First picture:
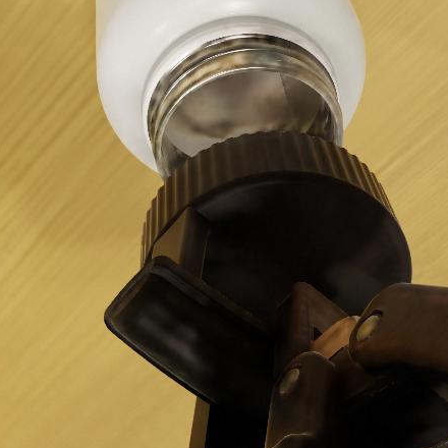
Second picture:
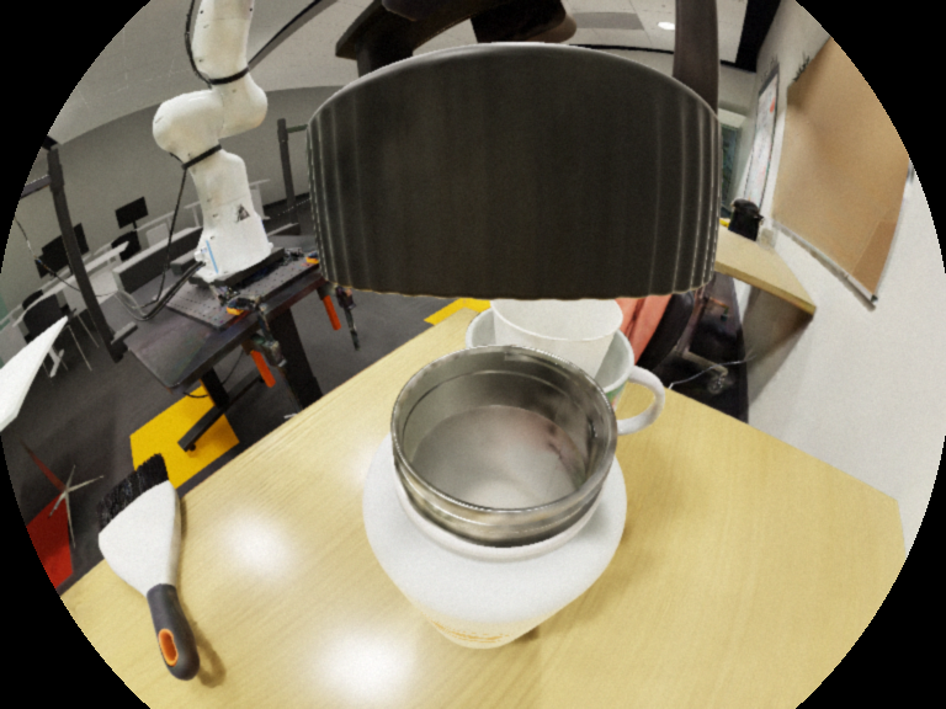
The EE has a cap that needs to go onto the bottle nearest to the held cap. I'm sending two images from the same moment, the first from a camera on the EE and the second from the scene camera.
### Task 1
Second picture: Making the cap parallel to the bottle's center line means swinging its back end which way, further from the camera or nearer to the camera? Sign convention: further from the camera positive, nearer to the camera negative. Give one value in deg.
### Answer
-10

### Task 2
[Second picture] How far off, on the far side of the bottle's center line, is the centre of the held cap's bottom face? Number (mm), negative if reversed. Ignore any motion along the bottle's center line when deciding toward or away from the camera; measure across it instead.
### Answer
0.0

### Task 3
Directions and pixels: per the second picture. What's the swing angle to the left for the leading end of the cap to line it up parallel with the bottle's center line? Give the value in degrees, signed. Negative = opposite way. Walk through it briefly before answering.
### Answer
Leading end at (516, 248)
30 mm back along its center line: (510, 89)
If it were straight, that would be at (522, 82)
The difference has a component of 12.1 px to the left
At about 6.01 px/mm, that's 12.1 / 6.01 = 2.0 mm
Its back end leans asin(2.0 / 30) = 4° that way, so its leading end points to the right
Answer: 4
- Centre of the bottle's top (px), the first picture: (250, 150)
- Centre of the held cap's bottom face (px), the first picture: (268, 243)
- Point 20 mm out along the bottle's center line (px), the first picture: (258, 192)
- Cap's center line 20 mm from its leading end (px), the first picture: (277, 288)
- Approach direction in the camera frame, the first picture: [-0.14, -0.72, 0.68]
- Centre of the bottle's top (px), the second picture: (505, 409)
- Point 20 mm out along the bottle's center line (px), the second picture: (511, 343)
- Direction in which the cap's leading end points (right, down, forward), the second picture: [0.04, 0.90, 0.44]
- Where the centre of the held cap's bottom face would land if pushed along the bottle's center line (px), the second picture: (504, 409)
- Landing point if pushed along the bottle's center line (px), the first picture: (249, 150)
